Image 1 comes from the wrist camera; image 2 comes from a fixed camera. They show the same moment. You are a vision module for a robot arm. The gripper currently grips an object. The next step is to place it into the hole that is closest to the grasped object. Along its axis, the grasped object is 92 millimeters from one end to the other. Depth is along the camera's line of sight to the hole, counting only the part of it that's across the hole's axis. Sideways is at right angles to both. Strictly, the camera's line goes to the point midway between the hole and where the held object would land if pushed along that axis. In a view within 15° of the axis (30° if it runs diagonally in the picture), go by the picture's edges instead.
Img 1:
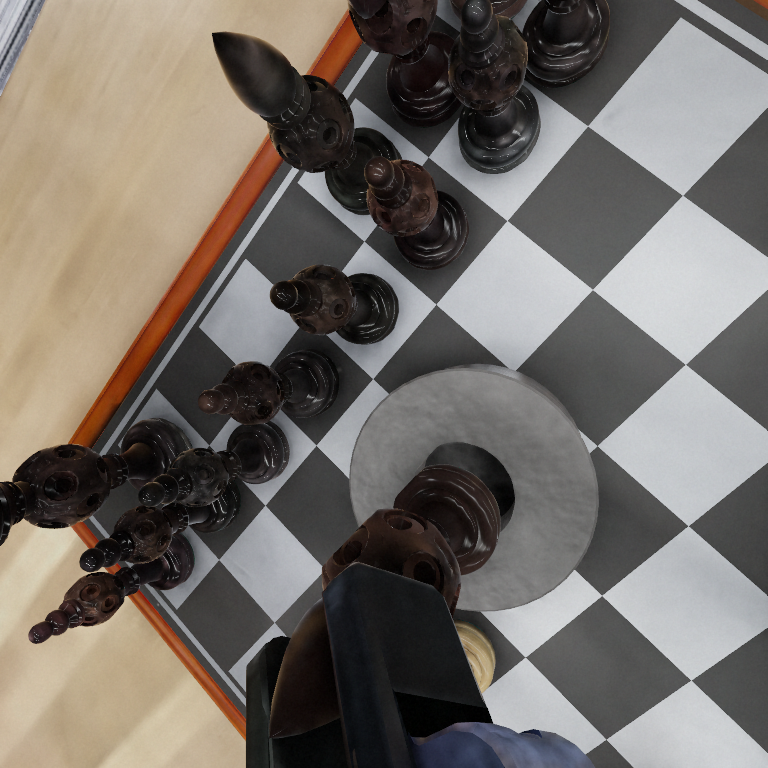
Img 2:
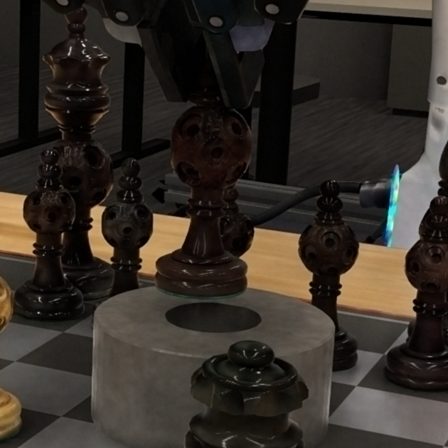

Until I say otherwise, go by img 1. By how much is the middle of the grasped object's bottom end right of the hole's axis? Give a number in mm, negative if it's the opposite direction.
-0.5

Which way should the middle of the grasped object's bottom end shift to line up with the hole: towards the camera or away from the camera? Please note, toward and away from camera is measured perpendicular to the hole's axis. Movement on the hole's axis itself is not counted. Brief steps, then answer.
Img 1: leading end at [450, 514], hole at [463, 492]
Img 2: leading end at [199, 289], hole at [213, 317]
Let g be the gap along the axis, d the offset away from img 1's camera, and s the offset to the right in img 1
s ≈ -0.5 mm
In img 1 it looks 7.8 mm out along the axis: 0.33 g + 0.94 d = 7.8
In img 2 it looks 9.0 mm out along the axis: 0.95 g + 0.02 d - 0.3 s = 9.0
Solving: g = 9.2 mm, d = 5.1 mm
Answer: Towards

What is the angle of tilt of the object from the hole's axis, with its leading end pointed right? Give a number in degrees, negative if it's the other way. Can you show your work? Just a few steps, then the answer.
Leading end at [450, 514]
50 mm back along its center line: [391, 587]
If it were straight, that would be at [406, 600]
The difference has a component of 18.7 px left
At about 5.08 px/mm, that's 18.7 / 5.08 = 3.7 mm
Its tail end leans asin(3.7 / 50) = 4° that way, so its leading end points right
Answer: 4

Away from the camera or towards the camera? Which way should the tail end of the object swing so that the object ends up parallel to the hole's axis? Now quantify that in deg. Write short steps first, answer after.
If it were straight, the object would be seen about 22° from end-on
It's seen about 22° from end-on
Its tail end leans 22 - 22 = 0°
Answer: 0 degrees
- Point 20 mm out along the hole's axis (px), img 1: [452, 513]
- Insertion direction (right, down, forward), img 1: [0.31, -0.08, 0.95]
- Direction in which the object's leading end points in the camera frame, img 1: [0.37, -0.04, 0.93]
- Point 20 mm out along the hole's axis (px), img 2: [216, 258]
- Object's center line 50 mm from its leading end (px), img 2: [209, 138]
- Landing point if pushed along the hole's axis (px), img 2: [198, 315]
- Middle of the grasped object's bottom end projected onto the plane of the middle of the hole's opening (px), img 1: [455, 504]

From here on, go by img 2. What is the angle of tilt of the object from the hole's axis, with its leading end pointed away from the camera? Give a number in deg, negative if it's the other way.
-4

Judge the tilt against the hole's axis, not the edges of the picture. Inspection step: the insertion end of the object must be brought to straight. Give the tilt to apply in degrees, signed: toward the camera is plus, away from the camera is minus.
-4°

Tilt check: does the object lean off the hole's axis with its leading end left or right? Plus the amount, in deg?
Left, 1 degree
